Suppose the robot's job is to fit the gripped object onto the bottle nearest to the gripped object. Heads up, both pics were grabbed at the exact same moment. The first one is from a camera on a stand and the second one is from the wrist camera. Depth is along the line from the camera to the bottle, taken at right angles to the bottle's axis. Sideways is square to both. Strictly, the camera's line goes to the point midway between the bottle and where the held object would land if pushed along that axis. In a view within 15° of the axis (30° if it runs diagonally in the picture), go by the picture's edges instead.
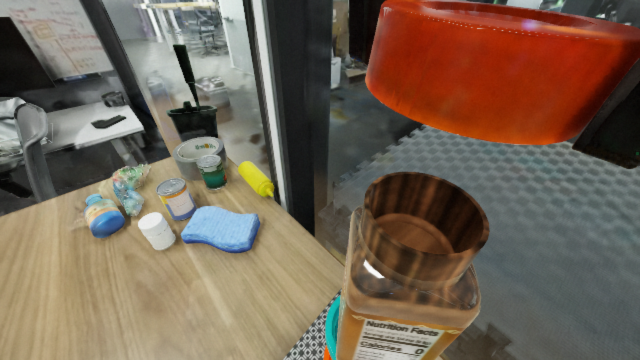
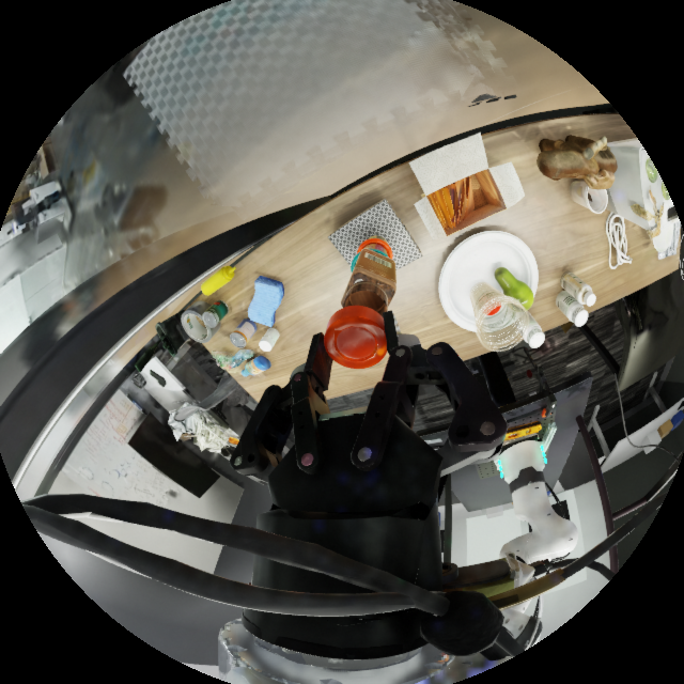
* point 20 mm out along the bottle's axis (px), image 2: (362, 321)
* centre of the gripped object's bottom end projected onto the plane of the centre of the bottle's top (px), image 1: (420, 202)
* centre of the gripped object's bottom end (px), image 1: (461, 91)
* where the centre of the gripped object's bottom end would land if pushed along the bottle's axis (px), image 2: (362, 308)
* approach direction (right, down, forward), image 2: [0.17, -0.60, 0.78]
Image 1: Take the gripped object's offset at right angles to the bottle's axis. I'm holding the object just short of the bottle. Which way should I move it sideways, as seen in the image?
Right.
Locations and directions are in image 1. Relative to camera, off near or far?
Far
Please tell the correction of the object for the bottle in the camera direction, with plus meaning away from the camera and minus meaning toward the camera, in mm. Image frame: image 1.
-2 mm
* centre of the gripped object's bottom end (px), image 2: (357, 332)
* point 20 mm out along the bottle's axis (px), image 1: (444, 154)
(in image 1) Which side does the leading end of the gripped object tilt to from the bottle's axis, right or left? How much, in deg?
4.1 degrees left
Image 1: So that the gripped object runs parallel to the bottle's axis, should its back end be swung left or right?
left
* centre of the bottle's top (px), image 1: (423, 207)
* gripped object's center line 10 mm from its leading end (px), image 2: (356, 340)
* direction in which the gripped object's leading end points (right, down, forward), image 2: [0.12, -0.56, 0.82]
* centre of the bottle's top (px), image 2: (365, 308)
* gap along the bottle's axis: 36 mm
